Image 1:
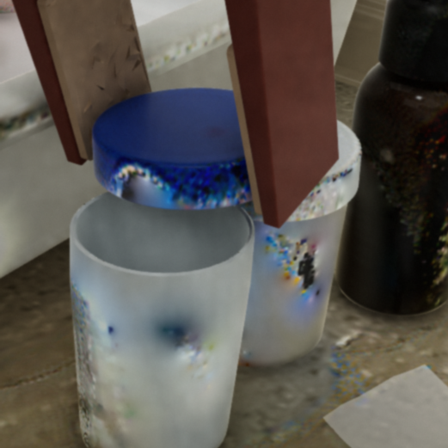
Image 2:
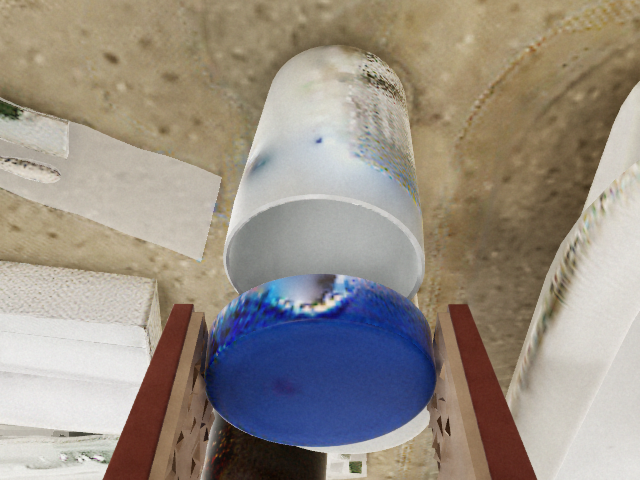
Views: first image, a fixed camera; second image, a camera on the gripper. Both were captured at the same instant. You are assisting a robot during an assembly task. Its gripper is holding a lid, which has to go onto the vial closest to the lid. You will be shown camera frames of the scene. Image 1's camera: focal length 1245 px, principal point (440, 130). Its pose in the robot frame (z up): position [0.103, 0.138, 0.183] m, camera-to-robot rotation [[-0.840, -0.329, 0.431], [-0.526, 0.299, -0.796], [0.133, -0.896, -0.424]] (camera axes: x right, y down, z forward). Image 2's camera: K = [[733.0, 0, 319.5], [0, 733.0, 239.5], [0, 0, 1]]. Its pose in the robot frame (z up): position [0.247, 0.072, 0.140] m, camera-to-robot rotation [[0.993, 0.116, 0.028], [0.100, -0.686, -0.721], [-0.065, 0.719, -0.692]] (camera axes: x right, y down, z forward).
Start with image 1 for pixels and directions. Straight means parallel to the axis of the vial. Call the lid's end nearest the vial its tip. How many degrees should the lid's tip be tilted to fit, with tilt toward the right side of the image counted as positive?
-4°

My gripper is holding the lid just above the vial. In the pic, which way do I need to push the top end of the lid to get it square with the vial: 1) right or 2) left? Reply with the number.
1

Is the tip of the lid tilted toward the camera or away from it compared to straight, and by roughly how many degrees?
Toward the camera, 2°

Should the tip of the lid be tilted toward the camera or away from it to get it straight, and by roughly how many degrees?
Away from the camera, 2°

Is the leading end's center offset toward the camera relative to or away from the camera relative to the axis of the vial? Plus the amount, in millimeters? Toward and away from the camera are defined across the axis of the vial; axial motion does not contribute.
away, 7.9 mm
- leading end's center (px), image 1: (195, 165)
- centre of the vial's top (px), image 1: (163, 225)
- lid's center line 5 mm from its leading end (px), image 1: (194, 143)
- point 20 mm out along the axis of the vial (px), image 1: (167, 136)
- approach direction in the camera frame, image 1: [-0.13, 0.90, 0.42]
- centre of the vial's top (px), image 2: (323, 270)
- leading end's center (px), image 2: (319, 346)
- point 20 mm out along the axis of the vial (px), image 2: (315, 363)
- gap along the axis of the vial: 9.8 mm
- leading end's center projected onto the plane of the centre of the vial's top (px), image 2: (323, 304)
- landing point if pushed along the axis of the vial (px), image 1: (193, 207)
